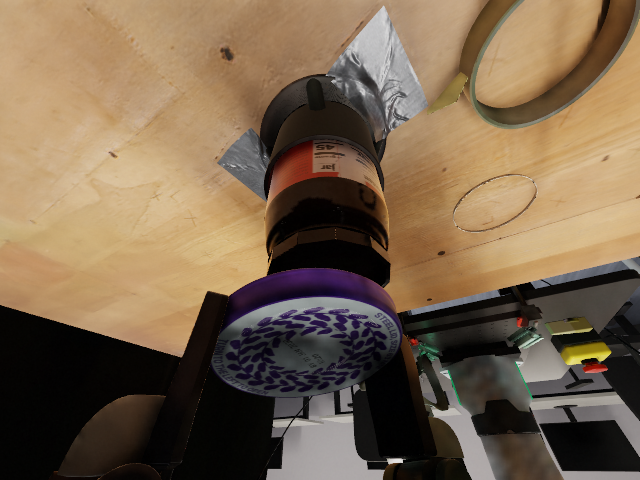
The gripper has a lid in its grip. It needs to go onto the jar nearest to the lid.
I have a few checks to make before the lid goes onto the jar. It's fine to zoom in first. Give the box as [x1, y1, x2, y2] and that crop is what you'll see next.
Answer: [120, 90, 440, 410]
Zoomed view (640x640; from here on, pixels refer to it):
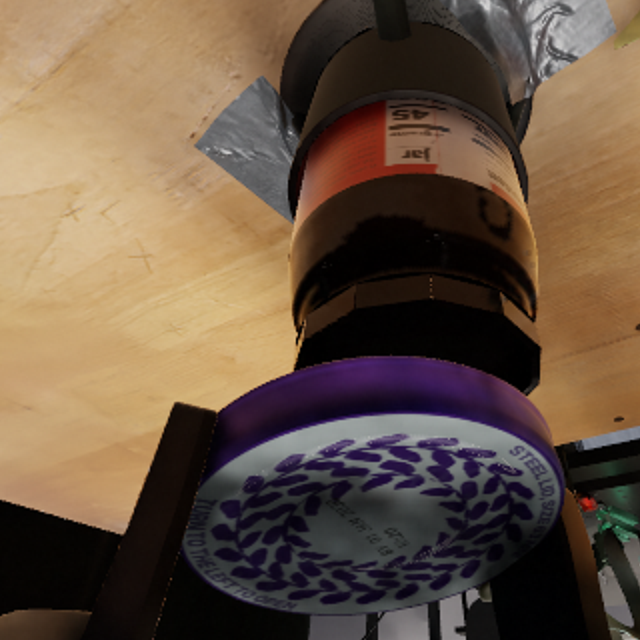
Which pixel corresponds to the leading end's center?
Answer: (374, 486)
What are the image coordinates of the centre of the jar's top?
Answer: (417, 381)
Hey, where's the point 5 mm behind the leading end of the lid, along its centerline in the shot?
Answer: (376, 512)
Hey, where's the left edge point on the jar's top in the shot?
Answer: (292, 383)
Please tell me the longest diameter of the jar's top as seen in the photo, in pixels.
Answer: 250
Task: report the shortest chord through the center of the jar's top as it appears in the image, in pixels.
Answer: 137
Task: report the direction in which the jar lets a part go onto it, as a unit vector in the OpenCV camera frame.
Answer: [-0.01, -0.74, 0.67]
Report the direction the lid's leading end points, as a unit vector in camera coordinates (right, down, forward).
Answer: [-0.12, -0.60, 0.79]
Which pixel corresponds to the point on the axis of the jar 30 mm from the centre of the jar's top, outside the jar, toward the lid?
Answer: (423, 510)
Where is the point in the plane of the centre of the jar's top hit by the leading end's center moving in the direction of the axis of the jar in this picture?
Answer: (377, 356)
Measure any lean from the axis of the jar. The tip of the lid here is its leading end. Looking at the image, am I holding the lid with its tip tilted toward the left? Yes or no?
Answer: Yes
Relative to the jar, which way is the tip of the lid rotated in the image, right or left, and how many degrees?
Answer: Left, 5.9 degrees
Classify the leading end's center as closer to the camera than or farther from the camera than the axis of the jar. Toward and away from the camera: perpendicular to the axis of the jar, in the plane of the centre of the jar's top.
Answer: closer
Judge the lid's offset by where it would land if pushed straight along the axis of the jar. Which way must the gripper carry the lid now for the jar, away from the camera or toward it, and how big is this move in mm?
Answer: Away from the camera, 11 mm.
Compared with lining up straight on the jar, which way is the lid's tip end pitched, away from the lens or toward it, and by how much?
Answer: Away from the lens, 11.1°
